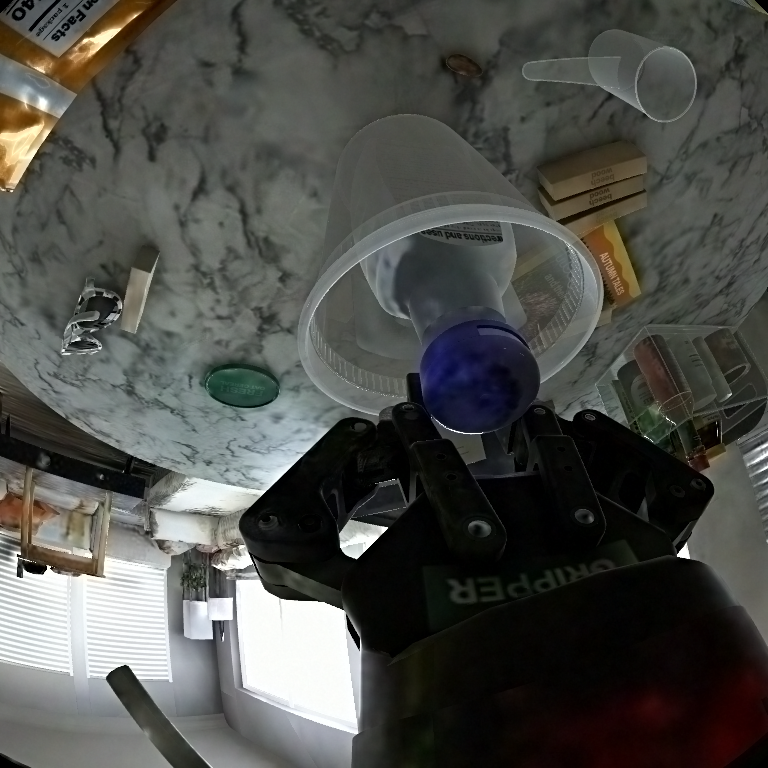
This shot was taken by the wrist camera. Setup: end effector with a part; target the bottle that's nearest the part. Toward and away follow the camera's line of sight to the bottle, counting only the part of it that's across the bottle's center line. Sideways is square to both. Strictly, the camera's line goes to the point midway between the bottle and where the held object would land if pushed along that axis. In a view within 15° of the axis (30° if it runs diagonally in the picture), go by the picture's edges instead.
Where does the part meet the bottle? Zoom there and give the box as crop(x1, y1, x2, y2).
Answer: crop(400, 280, 570, 450)
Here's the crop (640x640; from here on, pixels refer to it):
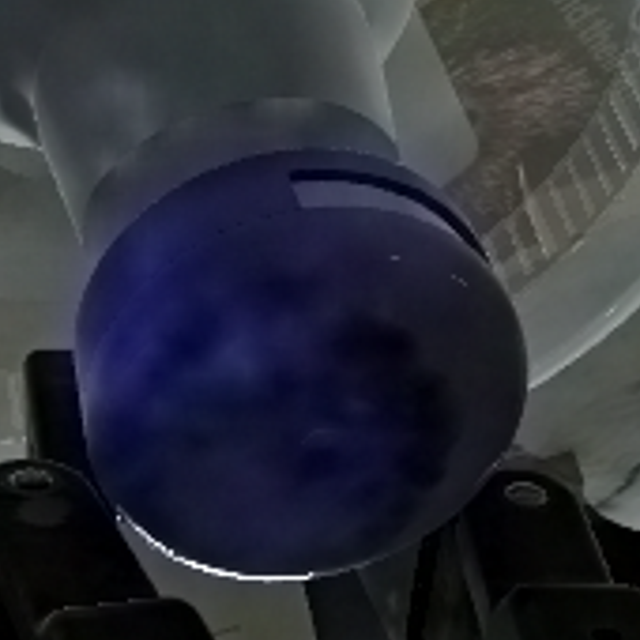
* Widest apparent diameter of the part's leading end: 423 px
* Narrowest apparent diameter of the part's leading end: 327 px
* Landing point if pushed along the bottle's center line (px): (265, 262)
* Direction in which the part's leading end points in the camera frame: [-0.01, -0.65, 0.76]
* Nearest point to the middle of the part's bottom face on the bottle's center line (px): (264, 282)
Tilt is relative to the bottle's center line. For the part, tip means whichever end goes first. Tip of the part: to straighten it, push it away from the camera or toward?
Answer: Toward
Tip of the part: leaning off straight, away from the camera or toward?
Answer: Away
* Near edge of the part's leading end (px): (232, 158)
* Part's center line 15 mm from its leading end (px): (320, 439)
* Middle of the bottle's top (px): (244, 211)
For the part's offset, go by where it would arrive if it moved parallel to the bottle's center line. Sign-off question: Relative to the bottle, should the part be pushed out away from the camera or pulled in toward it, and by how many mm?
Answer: In toward the camera, 9.0 mm
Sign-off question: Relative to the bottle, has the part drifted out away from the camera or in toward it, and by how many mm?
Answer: Out away from the camera, 9.0 mm
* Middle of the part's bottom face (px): (285, 331)
